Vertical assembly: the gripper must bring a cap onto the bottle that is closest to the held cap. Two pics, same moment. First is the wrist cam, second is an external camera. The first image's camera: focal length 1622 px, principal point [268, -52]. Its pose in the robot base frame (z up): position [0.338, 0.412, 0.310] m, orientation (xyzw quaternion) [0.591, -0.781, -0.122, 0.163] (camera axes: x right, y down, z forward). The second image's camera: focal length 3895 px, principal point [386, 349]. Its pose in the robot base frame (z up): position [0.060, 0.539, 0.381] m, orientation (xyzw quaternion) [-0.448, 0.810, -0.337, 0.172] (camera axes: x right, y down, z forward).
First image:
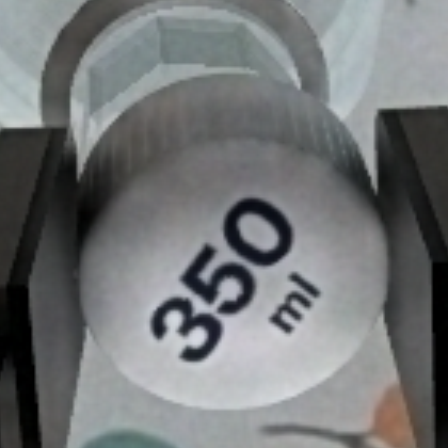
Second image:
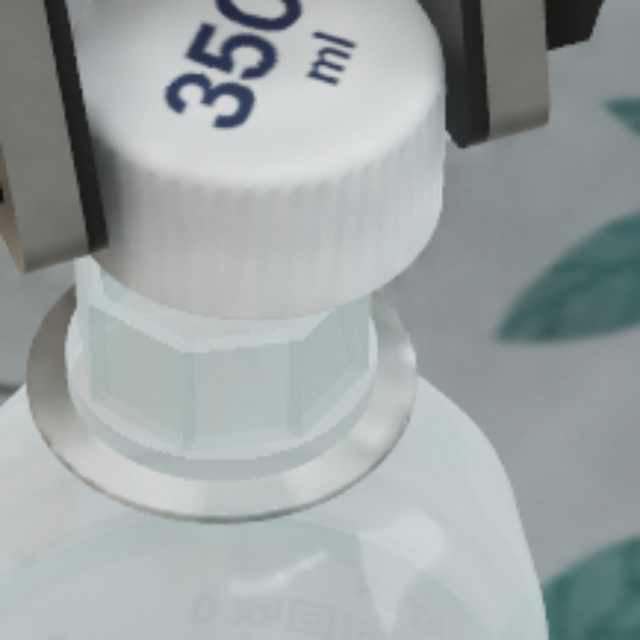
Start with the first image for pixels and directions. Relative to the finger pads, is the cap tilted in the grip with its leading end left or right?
left
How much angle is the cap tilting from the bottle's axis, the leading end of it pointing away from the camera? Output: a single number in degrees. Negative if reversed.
2
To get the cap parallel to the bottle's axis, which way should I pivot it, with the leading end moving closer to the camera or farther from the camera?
closer
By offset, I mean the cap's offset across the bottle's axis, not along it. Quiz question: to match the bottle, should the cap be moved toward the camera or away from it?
Toward it
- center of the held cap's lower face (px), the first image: [223, 205]
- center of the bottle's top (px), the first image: [194, 164]
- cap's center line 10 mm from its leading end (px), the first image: [232, 257]
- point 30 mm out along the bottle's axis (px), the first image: [217, 339]
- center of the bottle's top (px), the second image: [220, 246]
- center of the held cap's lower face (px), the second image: [255, 193]
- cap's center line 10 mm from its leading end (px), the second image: [253, 95]
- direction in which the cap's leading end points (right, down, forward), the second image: [-0.01, 0.72, 0.69]
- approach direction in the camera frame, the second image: [-0.02, 0.70, 0.71]
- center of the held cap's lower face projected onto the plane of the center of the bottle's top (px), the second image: [255, 250]
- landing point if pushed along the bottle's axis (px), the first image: [218, 173]
